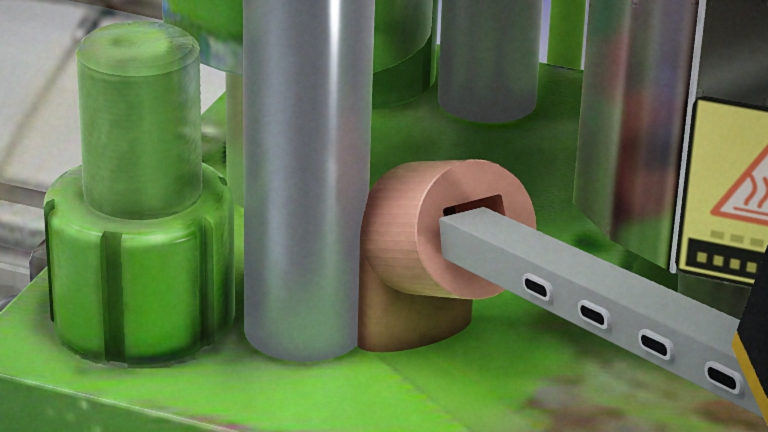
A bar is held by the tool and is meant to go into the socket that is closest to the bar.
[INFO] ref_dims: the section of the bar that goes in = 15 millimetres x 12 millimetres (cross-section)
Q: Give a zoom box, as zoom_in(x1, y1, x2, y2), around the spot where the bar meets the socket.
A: zoom_in(370, 120, 570, 320)
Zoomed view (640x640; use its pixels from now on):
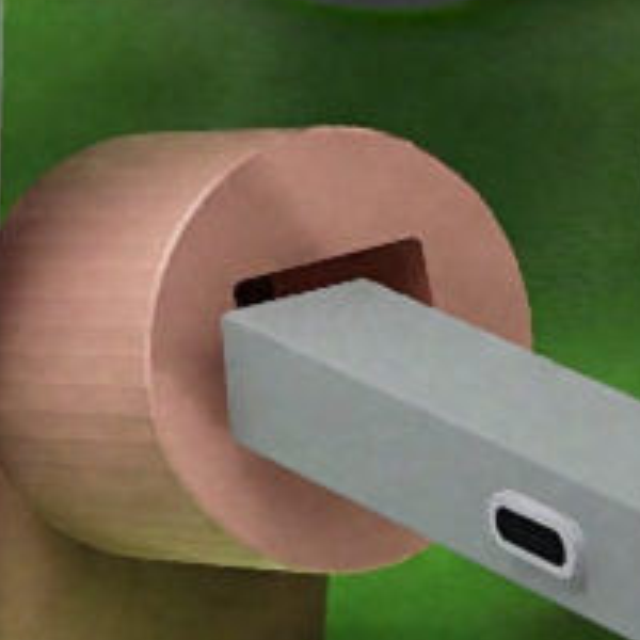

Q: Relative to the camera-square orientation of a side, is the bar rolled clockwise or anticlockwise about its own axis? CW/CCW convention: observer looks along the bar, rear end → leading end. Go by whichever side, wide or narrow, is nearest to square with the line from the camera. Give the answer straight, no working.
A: anticlockwise

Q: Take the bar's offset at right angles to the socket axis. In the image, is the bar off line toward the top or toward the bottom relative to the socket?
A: Toward the bottom

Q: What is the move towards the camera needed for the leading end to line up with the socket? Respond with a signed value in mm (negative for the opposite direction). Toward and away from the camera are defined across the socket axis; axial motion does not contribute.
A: -6.0

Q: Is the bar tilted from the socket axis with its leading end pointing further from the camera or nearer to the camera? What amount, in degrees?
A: 2° nearer

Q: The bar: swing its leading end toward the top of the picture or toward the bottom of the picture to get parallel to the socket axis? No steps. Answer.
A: down

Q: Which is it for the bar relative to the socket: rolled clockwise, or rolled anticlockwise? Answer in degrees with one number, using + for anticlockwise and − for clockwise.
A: 0

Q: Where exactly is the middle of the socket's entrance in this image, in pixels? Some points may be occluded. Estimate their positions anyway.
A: (344,350)

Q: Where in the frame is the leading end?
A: (296,358)

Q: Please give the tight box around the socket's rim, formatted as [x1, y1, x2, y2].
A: [231, 234, 455, 467]

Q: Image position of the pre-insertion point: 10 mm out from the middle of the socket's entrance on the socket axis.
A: (401,351)

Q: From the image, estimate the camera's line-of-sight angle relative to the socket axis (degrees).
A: 30

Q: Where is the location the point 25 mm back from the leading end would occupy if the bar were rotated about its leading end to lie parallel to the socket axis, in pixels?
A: (443,362)

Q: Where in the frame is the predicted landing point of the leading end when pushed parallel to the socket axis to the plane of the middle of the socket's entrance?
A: (284,357)
